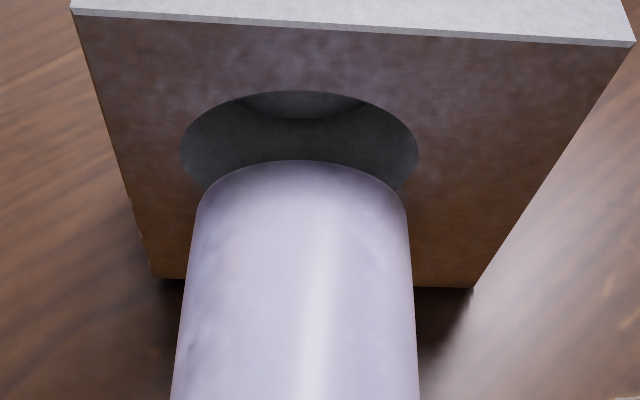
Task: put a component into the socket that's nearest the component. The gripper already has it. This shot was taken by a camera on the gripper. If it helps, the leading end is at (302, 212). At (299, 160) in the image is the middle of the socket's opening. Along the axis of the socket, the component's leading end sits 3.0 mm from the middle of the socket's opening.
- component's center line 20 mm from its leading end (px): (298, 320)
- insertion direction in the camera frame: [-0.01, -0.84, 0.54]
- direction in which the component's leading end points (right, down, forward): [0.01, -0.81, 0.59]
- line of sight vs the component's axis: 55 degrees
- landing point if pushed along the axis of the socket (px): (302, 197)
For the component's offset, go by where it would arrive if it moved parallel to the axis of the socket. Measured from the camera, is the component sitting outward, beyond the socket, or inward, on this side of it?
Outward
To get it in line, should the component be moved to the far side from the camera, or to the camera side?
To the camera side, 11 mm.
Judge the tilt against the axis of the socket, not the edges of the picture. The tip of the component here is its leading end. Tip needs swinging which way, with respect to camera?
Toward the camera.
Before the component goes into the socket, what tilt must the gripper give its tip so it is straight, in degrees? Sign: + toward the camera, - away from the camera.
+3°
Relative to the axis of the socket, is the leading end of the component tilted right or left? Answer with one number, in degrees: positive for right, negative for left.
1
